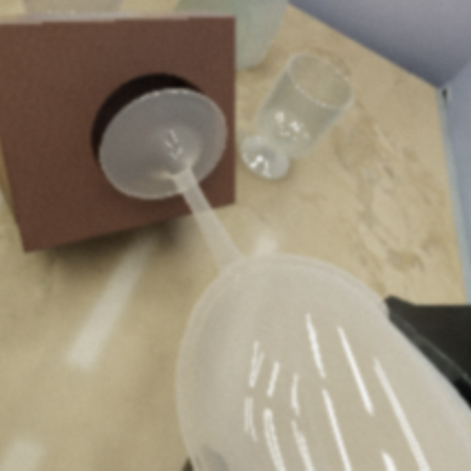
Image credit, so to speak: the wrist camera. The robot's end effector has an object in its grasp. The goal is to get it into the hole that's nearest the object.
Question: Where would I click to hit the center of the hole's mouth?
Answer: [158, 137]

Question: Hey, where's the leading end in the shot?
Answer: [166, 145]

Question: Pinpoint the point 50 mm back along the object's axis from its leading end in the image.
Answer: [197, 203]

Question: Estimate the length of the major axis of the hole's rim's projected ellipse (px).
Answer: 129 px

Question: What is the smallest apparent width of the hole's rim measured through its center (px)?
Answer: 118 px

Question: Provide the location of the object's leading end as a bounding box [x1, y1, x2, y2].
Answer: [99, 87, 224, 195]

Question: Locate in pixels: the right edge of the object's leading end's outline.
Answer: [224, 136]

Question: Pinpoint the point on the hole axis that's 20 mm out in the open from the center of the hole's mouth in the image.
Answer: [168, 148]

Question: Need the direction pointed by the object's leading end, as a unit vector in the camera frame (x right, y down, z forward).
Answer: [-0.43, -0.56, 0.71]

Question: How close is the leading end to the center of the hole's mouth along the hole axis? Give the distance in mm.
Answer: Can't tell exactly at this size: roughly 0 to 26 mm. A closer look would help.

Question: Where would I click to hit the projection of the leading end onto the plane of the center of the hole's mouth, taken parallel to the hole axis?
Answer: [158, 137]

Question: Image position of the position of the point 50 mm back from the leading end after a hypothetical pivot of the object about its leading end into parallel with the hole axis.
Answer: [199, 179]

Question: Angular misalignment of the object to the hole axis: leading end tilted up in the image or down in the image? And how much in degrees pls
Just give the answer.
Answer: Up, 15.0 degrees
